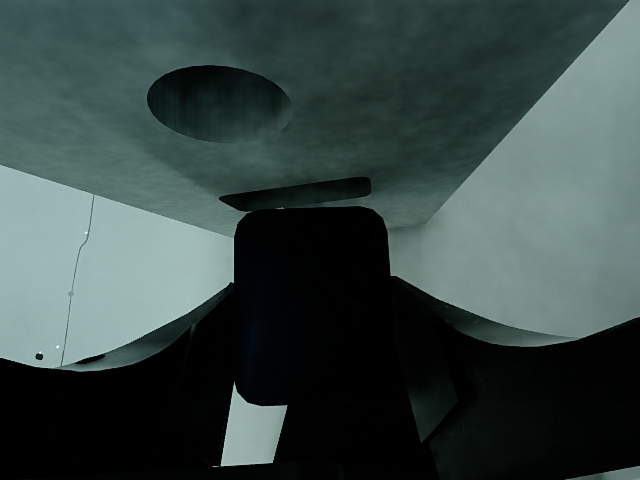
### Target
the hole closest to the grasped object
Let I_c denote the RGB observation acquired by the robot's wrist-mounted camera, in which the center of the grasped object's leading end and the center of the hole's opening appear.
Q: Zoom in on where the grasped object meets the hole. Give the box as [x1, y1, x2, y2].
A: [120, 90, 510, 480]
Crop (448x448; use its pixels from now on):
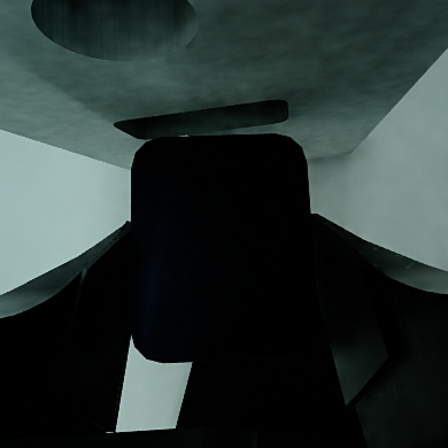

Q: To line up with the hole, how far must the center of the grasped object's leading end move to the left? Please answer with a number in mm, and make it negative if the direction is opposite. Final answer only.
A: 5.3

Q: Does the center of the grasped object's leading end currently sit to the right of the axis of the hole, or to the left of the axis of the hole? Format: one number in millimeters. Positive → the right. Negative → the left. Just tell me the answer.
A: 5.3

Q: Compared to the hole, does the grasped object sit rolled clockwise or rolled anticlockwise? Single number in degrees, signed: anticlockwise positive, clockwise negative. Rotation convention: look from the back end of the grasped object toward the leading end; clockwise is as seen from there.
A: -10

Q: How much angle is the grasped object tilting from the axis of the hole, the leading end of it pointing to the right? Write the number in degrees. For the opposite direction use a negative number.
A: 3

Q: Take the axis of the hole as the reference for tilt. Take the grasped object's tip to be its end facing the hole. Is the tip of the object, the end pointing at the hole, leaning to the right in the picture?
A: Yes

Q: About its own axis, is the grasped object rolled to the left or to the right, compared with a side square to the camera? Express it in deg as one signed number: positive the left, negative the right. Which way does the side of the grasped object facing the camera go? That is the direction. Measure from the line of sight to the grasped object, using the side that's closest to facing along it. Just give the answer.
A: 0
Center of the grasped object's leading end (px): (219, 141)
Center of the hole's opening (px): (204, 122)
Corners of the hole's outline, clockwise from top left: (106, 122), (288, 97), (288, 121), (141, 141)
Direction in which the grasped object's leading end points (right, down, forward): [-0.04, -0.99, 0.16]
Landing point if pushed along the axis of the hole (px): (217, 123)
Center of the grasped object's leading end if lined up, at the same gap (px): (205, 140)
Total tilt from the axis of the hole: 3 deg
